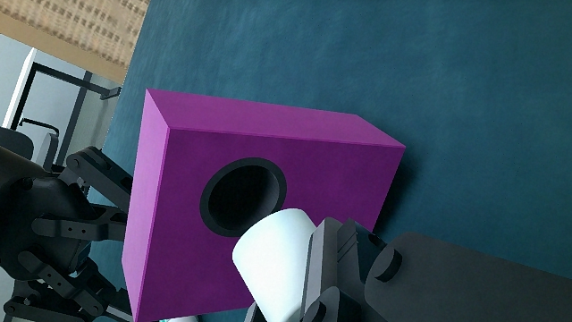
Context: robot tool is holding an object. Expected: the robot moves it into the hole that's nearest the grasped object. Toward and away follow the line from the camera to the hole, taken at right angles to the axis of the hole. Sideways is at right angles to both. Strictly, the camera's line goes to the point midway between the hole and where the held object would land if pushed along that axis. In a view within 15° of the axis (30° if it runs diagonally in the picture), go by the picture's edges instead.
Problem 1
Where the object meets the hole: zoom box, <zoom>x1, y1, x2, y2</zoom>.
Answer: <zoom>100, 50, 340, 290</zoom>
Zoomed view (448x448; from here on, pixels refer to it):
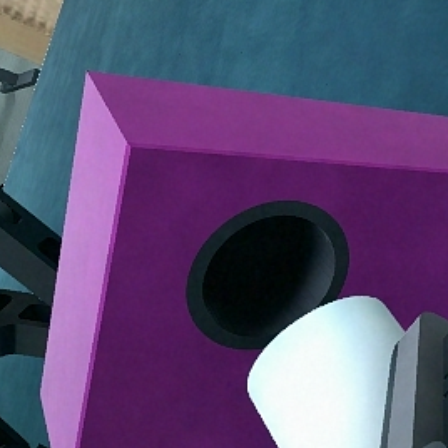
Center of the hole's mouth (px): (271, 278)
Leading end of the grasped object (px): (319, 352)
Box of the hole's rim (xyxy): [203, 215, 335, 336]
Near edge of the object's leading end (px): (296, 319)
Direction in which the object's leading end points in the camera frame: [-0.51, -0.65, 0.56]
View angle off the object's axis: 63 degrees
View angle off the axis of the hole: 39 degrees

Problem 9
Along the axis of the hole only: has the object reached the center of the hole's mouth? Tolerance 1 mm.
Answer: No
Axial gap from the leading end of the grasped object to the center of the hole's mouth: 25.4 mm
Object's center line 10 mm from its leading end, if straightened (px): (347, 392)
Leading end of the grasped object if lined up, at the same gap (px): (328, 361)
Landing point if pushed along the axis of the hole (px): (262, 269)

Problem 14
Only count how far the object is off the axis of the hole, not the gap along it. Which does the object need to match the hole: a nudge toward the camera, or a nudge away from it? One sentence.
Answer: It needs a nudge away from the camera.

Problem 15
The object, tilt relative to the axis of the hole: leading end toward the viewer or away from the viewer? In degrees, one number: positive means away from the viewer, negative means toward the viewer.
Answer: -18
